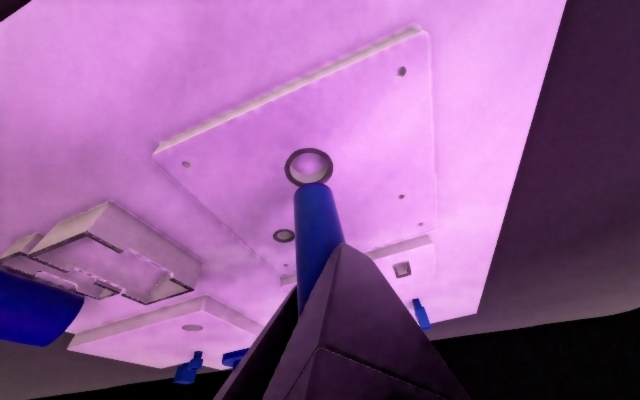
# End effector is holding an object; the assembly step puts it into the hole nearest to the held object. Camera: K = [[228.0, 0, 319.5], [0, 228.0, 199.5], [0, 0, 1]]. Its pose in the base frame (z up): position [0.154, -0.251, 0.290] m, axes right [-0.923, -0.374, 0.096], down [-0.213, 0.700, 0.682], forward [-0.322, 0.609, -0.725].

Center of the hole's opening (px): (308, 169)
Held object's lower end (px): (313, 198)
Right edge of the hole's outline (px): (327, 167)
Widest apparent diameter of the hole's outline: 38 px
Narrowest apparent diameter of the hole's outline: 31 px
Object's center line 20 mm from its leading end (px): (319, 235)
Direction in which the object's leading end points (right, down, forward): [-0.12, -0.62, 0.77]
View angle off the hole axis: 36°
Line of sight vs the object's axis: 39°
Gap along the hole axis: 17.1 mm
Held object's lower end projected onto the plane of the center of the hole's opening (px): (310, 172)

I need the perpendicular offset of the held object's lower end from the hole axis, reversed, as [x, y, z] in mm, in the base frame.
[1.3, -1.4, 0.0]

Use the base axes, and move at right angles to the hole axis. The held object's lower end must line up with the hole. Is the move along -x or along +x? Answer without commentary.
+x

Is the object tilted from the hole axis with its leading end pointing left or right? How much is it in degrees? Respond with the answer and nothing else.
1° left

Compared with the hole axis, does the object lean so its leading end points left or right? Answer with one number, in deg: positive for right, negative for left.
-1

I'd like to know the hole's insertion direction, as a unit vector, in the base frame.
[0.00, 0.00, -1.00]

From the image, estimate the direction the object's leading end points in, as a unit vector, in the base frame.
[-0.01, 0.08, -1.00]

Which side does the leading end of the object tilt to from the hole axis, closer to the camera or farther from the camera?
Farther

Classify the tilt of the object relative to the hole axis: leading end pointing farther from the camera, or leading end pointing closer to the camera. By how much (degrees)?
4° farther

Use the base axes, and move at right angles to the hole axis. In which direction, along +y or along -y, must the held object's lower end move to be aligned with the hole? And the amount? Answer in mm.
1.4 mm -y
